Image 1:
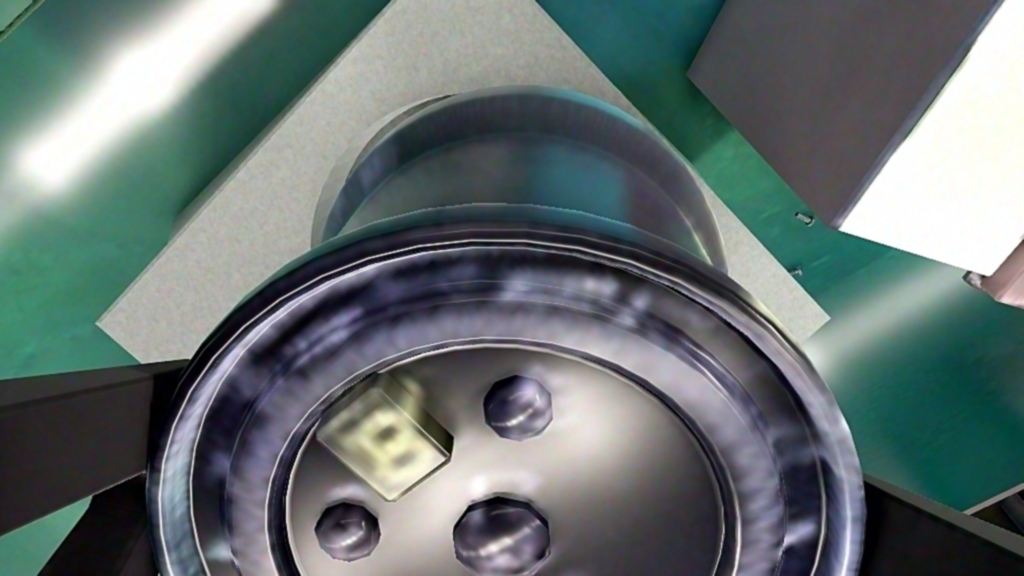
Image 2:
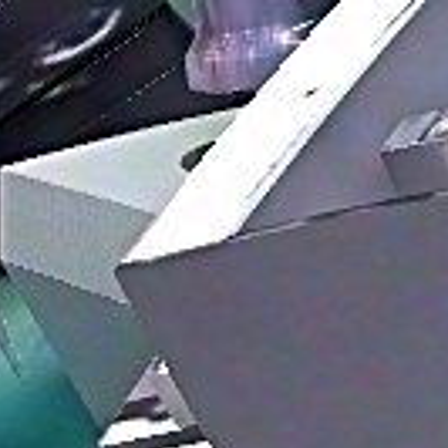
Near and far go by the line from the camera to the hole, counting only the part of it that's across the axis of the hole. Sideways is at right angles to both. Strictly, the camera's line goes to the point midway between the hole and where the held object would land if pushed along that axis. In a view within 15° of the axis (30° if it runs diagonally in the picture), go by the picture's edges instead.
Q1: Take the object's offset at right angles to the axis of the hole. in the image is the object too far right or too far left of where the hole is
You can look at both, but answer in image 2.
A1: too far right
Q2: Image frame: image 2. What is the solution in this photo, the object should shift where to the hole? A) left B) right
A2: A
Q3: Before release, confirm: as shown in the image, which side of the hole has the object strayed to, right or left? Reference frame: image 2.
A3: Right
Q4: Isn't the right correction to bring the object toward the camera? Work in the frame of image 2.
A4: No
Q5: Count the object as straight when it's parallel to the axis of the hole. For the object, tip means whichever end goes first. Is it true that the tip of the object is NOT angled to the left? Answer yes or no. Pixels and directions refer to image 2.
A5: yes
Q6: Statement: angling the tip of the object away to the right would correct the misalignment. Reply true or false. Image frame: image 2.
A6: false
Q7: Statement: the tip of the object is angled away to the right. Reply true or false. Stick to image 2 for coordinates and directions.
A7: true
